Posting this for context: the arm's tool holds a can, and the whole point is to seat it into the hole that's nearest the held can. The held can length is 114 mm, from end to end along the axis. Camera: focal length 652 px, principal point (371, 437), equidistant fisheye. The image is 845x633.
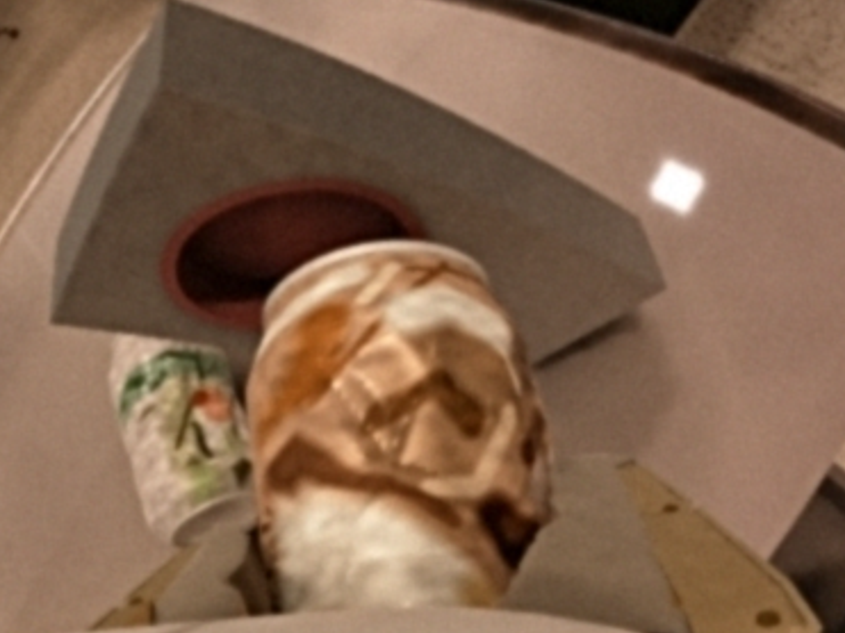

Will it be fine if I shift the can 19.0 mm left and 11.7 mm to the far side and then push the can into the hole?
Yes. It's already straight, so go ahead.
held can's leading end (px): (376, 308)
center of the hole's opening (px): (295, 267)
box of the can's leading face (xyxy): [262, 239, 488, 361]
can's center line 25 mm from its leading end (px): (393, 403)
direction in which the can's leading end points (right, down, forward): [-0.15, -0.93, 0.33]

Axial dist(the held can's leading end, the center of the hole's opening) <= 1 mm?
no
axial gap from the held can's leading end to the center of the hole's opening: 23.4 mm
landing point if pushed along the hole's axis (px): (362, 231)
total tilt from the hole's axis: 1°
